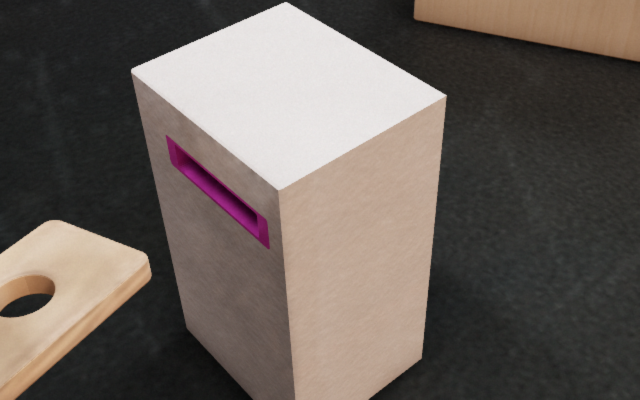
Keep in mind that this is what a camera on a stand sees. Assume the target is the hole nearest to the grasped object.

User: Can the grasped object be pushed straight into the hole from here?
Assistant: Not yet. Swing the grasped object's back end 9° up in the image and 18° away from the camera, pivoting on its leading end. Twist it 6° clockwise, as seen from its back end. Move the grasped object 1.1 mm down in the image and 4.6 mm toward the camera. Then push it straight in.
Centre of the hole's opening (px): (215, 189)
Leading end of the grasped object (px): (103, 244)
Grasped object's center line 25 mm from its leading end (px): (10, 318)
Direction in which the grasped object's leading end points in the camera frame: [0.51, -0.51, 0.69]
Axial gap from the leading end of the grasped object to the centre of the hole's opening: 25.8 mm
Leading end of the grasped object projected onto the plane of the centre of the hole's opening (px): (206, 189)
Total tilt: 20°
